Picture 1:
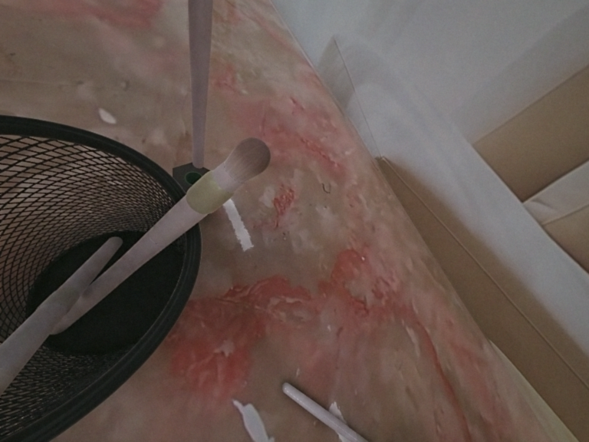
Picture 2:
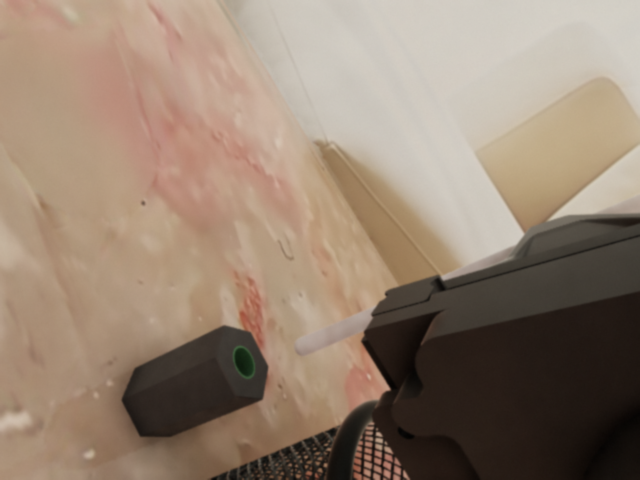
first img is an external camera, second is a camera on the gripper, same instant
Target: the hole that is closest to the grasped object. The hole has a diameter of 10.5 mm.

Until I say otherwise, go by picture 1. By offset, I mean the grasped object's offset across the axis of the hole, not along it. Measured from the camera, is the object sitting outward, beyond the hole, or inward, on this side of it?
Inward
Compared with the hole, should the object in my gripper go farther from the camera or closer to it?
It should go farther from the camera.
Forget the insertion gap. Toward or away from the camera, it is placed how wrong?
Too much toward the camera
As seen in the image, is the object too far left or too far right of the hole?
Too far right
